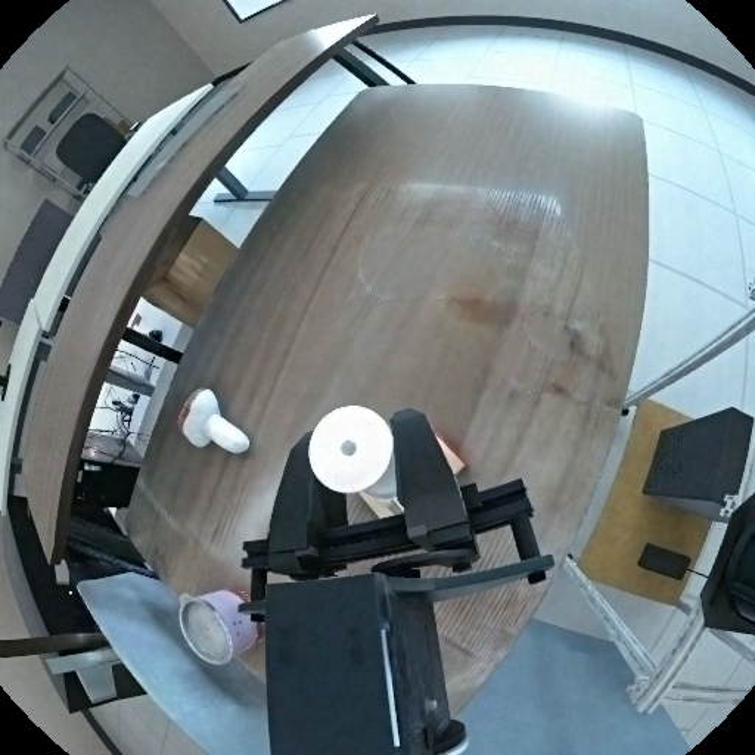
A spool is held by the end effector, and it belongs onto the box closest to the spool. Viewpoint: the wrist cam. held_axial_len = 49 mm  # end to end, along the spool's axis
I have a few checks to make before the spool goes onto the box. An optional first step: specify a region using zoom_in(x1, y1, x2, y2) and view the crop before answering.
zoom_in(320, 320, 590, 590)
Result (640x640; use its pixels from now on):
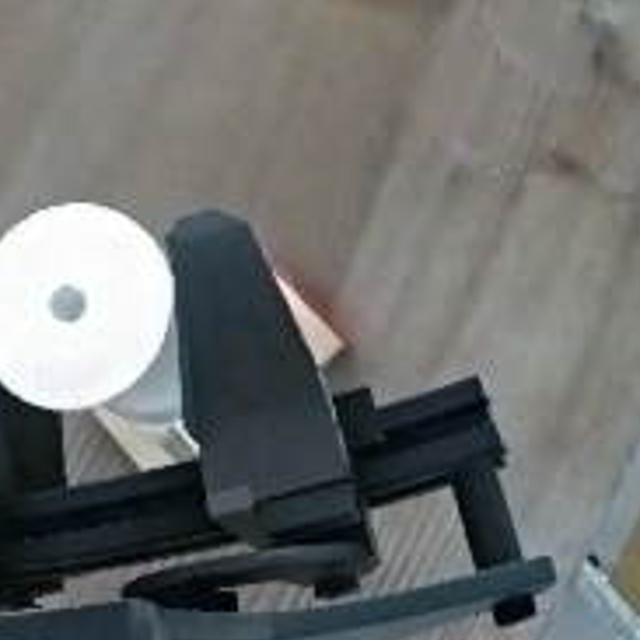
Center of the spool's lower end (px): [156, 349]
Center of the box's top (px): [204, 366]
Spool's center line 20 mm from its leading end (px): [127, 335]
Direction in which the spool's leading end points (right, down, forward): [0.28, 0.38, 0.88]
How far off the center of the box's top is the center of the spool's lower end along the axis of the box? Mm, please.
Unclear from nearly end-on: roughly 67 to 92 mm. A side view would help.
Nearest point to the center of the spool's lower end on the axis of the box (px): [99, 368]
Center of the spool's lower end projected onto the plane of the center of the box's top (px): [243, 352]
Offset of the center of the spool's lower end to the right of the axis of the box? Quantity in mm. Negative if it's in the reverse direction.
+12.2
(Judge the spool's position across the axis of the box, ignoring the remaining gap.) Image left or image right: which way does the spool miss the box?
Image right
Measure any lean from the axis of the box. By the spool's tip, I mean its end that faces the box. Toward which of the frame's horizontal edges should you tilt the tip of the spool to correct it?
Toward the top edge
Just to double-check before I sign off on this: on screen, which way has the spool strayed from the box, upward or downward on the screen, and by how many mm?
Upward, 3.8 mm
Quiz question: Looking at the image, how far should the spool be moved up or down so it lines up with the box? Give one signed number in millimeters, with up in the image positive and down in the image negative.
-3.8 mm
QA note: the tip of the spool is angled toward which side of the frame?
Left
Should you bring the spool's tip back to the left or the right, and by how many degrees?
The right, 3°
